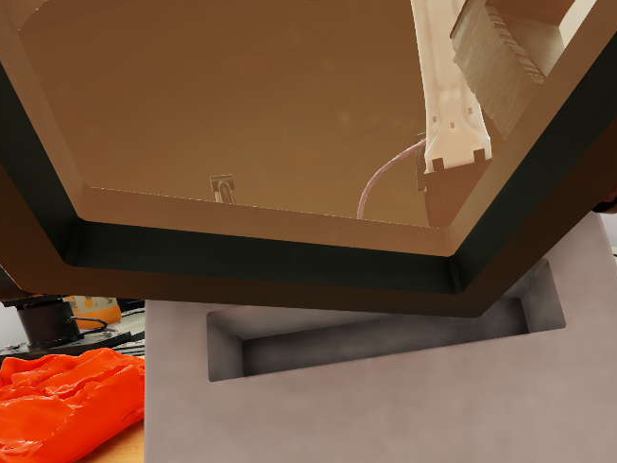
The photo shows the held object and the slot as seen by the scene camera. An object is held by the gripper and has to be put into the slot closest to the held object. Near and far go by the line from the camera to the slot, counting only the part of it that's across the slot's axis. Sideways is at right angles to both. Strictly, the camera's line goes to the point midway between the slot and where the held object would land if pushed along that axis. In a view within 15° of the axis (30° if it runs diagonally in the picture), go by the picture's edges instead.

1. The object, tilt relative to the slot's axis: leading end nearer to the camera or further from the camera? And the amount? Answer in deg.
Nearer, 2°
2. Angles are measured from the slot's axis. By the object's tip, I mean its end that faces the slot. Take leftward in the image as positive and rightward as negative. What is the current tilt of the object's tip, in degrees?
22°
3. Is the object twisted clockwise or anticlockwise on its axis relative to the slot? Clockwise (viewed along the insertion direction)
Clockwise
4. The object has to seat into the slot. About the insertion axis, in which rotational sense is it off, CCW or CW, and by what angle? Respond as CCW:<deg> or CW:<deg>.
CW:4
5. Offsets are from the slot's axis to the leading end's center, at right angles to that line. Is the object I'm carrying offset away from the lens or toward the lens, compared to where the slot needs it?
It's offset away from the lens.
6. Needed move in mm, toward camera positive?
7 mm
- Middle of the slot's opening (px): (378, 319)
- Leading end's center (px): (282, 273)
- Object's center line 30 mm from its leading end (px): (308, 103)
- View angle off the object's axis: 35°
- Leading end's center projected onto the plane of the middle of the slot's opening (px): (306, 312)
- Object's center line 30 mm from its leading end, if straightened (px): (197, 132)
